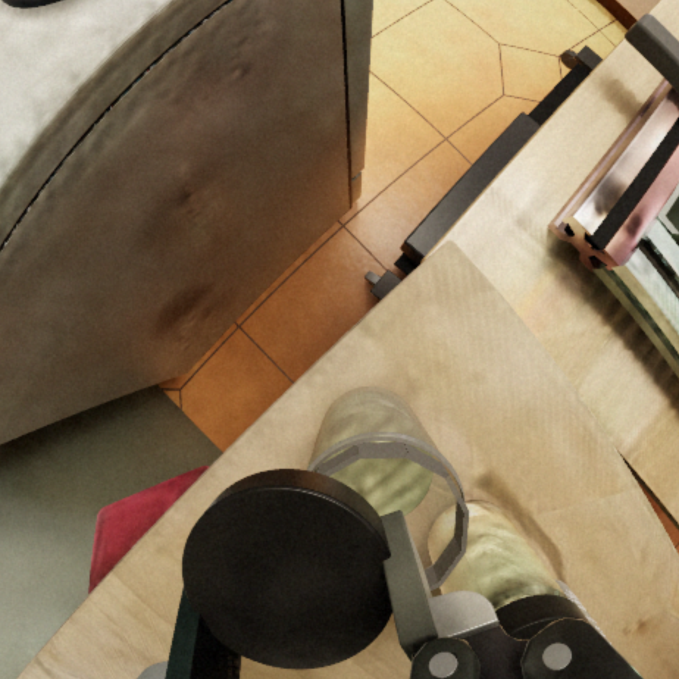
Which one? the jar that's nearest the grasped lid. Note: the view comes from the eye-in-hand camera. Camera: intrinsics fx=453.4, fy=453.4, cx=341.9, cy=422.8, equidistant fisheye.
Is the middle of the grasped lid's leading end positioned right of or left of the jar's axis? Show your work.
Leading end at (293,563), jar at (383,535)
Gap along the axis ≈ 2.4 mm
Pushed straight on, it lands at (294,559)
Its miss has a component of 87.3 px left
Scale that way ≈ 3.99 px/mm
Offset = 87.3 / 3.99 = 21.9 mm
So: left
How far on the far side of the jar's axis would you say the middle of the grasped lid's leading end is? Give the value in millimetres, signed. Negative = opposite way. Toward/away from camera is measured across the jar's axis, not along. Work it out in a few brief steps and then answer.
Leading end at (293,563), jar at (383,535)
Gap along the axis ≈ 2.4 mm
Pushed straight on, it lands at (294,559)
Its miss has a component of 29.7 px away from the camera
Scale that way ≈ 3.46 px/mm
Offset = 29.7 / 3.46 = 8.6 mm
So: 8.6
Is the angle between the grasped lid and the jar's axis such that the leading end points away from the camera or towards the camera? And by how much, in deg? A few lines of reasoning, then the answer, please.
If it were straight, the grasped lid would be seen about 32° from end-on
It's seen about 30° from end-on
Its back end leans 32 - 30 = 2° towards the camera, so its leading end points away from the camera
So: away, 2°
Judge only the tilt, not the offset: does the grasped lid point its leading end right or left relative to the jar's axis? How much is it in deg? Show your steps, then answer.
Leading end at (293,563)
10 mm back along its center line: (287,584)
If it were straight, that would be at (287,585)
The difference has a component of 0.5 px left
At about 4.31 px/mm, that's 0.5 / 4.31 = 0.1 mm
Its back end leans asin(0.1 / 10) = 1° that way, so its leading end points right
So: right, 1°
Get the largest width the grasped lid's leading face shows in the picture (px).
199 px
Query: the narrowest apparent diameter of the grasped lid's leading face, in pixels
170 px
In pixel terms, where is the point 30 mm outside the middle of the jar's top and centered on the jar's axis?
(391,606)
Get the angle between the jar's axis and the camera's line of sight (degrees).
27°
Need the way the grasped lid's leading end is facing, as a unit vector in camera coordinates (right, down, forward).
[0.04, -0.20, 0.98]
